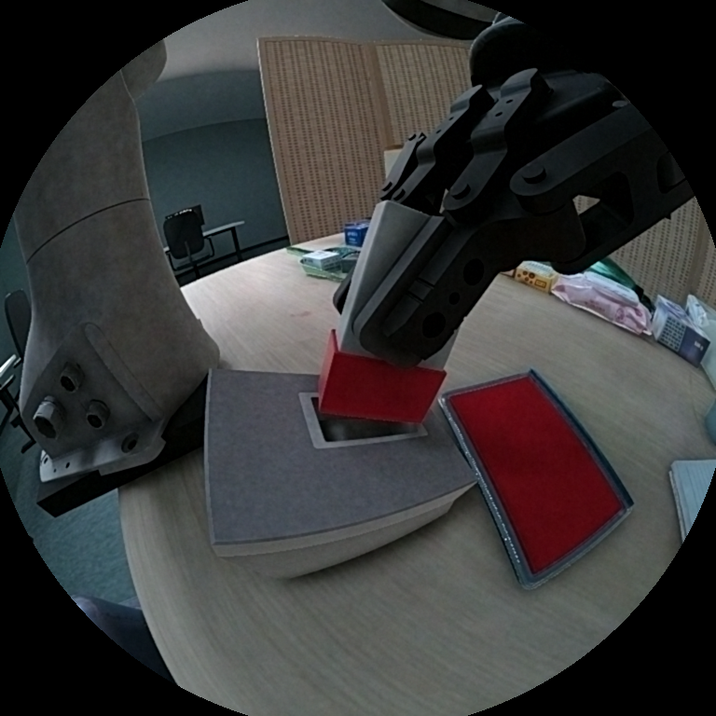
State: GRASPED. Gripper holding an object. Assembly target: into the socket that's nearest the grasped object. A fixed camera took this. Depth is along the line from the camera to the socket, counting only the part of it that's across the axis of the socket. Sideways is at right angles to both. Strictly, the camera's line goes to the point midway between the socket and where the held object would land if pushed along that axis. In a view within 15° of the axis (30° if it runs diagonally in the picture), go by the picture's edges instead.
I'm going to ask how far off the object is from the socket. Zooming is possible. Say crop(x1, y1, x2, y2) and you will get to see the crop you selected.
crop(270, 300, 470, 500)
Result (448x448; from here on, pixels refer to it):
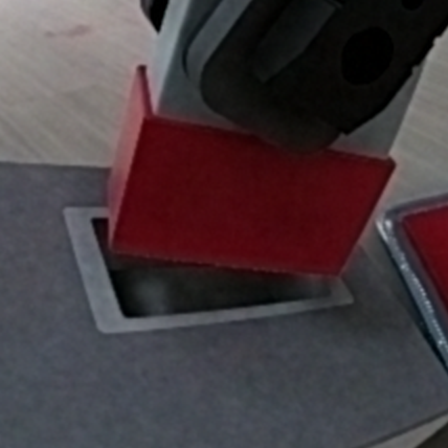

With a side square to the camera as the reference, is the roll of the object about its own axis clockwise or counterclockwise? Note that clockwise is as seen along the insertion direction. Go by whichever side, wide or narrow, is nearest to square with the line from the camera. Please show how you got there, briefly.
Across its leading end, its midline runs from (108, 214) to (324, 243)
Square to the camera, that would run from (116, 189) to (330, 270)
So it's rolled about 23° counterclockwise
Answer: counterclockwise

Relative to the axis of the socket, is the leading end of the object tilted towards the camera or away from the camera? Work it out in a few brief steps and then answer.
If it were straight, the object would be seen about 52° from end-on
It's seen about 56° from end-on
Its tail end leans 56 - 52 = 4° away from the camera, so its leading end points towards the camera
Answer: towards

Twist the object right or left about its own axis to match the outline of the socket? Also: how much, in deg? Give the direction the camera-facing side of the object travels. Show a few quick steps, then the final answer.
Across its leading end, its midline runs from (108, 214) to (324, 243)
Matched to the socket, that would run from (113, 235) to (311, 225)
So it's rolled about 16° left
Answer: right, 16°

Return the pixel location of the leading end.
(222, 230)

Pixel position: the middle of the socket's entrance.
(217, 260)

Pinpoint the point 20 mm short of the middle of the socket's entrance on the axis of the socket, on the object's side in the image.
(268, 170)

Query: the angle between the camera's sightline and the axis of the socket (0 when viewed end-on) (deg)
49°

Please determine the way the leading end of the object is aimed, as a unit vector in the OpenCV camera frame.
[-0.27, 0.86, 0.43]

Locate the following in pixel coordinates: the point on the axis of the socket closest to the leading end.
(229, 239)

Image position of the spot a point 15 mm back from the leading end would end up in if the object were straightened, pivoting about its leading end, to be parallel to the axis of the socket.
(261, 160)

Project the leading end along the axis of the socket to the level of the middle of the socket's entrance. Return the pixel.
(211, 251)
